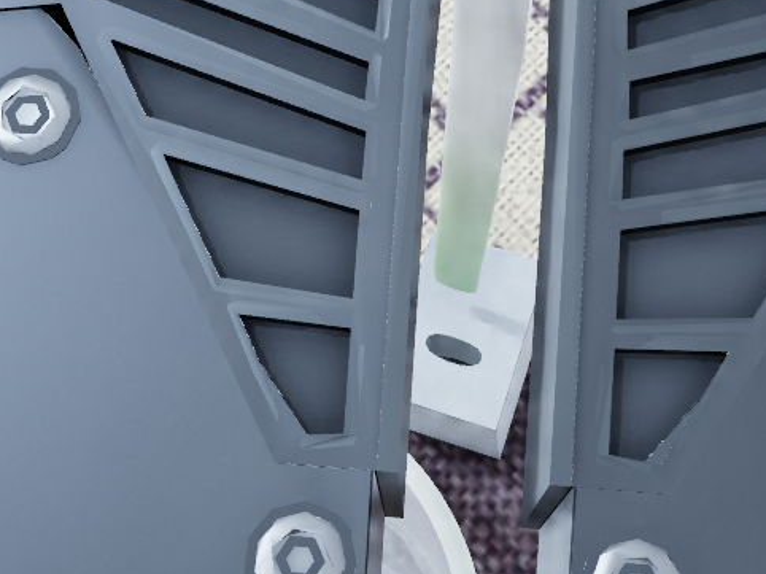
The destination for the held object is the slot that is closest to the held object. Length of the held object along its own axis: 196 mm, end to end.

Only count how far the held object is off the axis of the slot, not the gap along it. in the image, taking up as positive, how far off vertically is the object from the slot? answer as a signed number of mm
+9.4 mm

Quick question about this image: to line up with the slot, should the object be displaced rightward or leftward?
It should be displaced leftward.

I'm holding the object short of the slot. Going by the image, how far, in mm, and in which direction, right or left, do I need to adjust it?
0.8 mm, left

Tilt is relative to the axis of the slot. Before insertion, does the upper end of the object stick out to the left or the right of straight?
right

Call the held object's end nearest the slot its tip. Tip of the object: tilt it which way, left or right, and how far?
3.8° to the right

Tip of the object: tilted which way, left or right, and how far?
3.8° to the left
